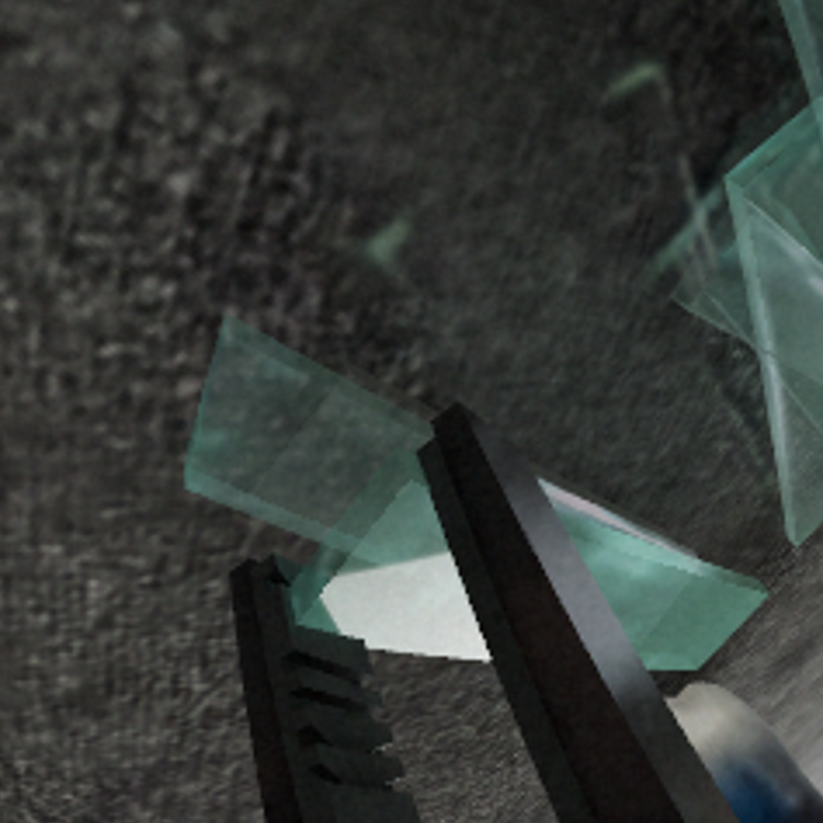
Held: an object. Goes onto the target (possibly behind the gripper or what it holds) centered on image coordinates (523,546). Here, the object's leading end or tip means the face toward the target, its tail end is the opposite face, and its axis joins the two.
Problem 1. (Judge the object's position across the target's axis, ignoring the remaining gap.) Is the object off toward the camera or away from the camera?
toward the camera

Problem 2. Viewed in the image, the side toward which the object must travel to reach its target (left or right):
Left

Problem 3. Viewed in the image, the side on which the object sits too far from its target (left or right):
Right

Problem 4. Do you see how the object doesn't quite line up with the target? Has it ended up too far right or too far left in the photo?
It's ended up too far right.

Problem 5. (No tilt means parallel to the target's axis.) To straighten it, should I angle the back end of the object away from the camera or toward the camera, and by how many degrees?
Toward the camera, 4 degrees

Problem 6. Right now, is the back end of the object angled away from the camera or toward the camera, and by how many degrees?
Away from the camera, 4 degrees

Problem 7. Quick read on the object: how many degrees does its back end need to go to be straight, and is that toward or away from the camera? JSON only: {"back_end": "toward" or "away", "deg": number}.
{"back_end": "toward", "deg": 4}
